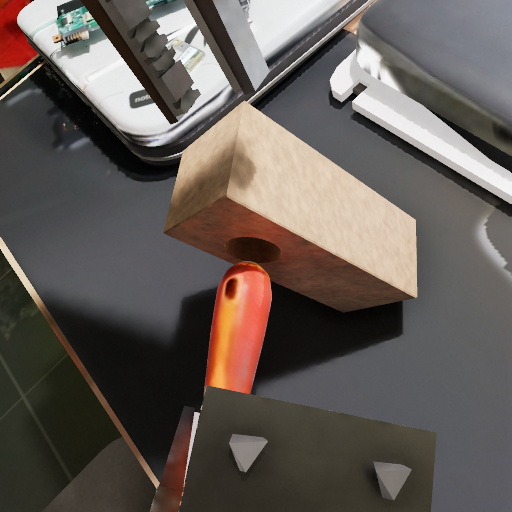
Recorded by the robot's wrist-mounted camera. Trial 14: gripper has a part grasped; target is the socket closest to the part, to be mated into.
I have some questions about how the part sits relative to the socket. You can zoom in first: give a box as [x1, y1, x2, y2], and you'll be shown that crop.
[130, 210, 340, 420]
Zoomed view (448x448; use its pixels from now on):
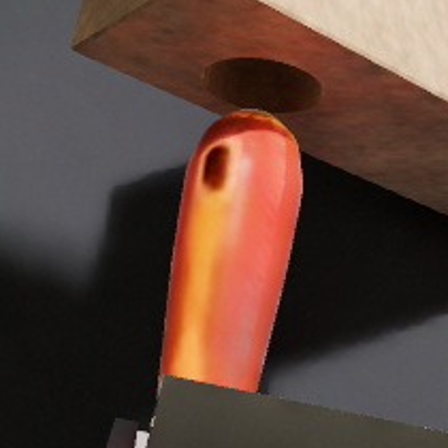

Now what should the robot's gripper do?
Shift the part 4 mm nearer to the camera. Then guide it straight in.
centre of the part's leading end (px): [255, 117]
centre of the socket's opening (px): [262, 86]
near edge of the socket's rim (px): [266, 59]
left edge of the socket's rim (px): [200, 77]
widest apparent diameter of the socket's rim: 124 px
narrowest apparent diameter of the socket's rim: 53 px
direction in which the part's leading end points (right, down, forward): [0.16, -0.90, 0.41]
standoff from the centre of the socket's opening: 4 mm
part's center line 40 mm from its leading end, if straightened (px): [222, 338]
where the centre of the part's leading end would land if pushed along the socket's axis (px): [258, 96]
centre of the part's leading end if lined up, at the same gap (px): [258, 108]
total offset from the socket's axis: 4 mm
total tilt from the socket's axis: 2 deg
